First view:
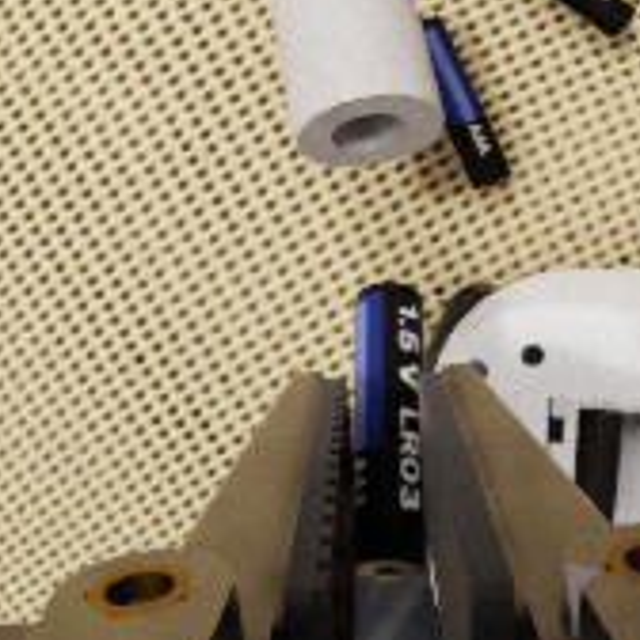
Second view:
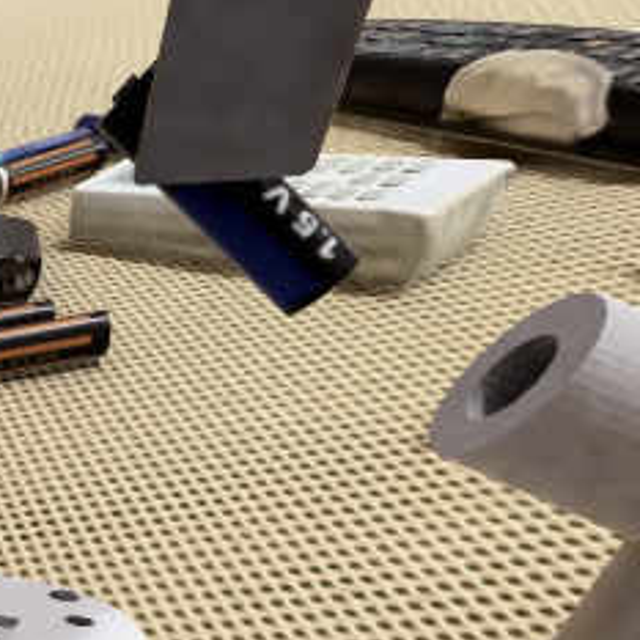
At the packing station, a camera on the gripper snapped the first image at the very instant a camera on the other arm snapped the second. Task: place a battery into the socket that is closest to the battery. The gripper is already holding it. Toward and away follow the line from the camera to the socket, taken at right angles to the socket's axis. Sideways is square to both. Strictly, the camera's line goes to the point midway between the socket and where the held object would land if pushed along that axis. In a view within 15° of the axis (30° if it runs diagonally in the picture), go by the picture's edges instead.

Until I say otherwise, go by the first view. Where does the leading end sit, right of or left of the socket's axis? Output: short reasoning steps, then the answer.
Leading end at (389, 297), socket at (370, 133)
Gap along the axis ≈ 29.5 mm
Pushed straight in, it lands at (356, 134)
Its miss has a component of 14.0 px left
Scale that way ≈ 6.16 px/mm
Offset = 14.0 / 6.16 = 2.3 mm
Final answer: Left
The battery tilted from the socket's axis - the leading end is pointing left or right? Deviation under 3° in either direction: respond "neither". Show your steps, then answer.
Leading end at (389, 297)
30 mm back along its center line: (388, 478)
If it were straight, that would be at (425, 486)
The difference has a component of 32.8 px left
At about 6.93 px/mm, that's 32.8 / 6.93 = 4.7 mm
Its tail end leans asin(4.7 / 30) = 9° that way, so its leading end points right
Final answer: Right
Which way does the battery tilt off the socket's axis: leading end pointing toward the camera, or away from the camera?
Away
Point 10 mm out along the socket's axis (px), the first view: (381, 184)
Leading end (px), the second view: (324, 289)
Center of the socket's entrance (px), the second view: (510, 377)
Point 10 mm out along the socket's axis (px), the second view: (446, 350)
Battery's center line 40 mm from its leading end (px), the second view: (141, 106)
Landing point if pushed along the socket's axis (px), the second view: (510, 367)
